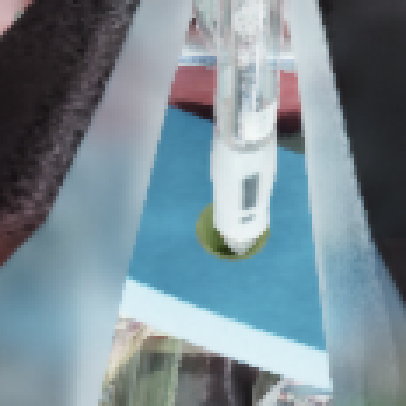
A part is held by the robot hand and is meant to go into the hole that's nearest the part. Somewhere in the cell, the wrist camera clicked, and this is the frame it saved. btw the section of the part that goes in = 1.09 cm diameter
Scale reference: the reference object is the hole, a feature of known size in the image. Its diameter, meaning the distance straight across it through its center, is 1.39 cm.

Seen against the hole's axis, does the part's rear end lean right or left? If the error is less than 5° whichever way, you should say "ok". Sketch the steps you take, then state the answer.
Leading end at [239, 248]
50 mm back along its center line: [243, 147]
If it were straight, that would be at [247, 166]
The difference has a component of 5.4 px left
At about 5.91 px/mm, that's 5.4 / 5.91 = 0.9 mm
Its rear end leans asin(0.9 / 50) = 1° that way, so its leading end points right
Answer: ok
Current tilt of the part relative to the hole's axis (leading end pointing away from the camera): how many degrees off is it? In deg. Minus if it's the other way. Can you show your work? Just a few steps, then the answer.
Leading end at [239, 248]
50 mm back along its center line: [243, 147]
If it were straight, that would be at [247, 166]
The difference has a component of 18.9 px away from the camera
At about 5.07 px/mm, that's 18.9 / 5.07 = 3.7 mm
Its rear end leans asin(3.7 / 50) = 4° that way, so its leading end points toward the camera
Answer: -4
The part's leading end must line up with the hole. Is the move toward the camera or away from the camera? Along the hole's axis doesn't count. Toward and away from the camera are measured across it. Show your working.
Leading end at [239, 248], hole at [232, 228]
Gap along the axis ≈ 7.0 mm
Pushed straight in, it lands at [238, 257]
Its miss has a component of 27.5 px toward the camera
Scale that way ≈ 3.94 px/mm
Offset = 27.5 / 3.94 = 7.0 mm
Answer: Away
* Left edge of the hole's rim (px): [201, 226]
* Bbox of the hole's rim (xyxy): [201, 202, 263, 256]
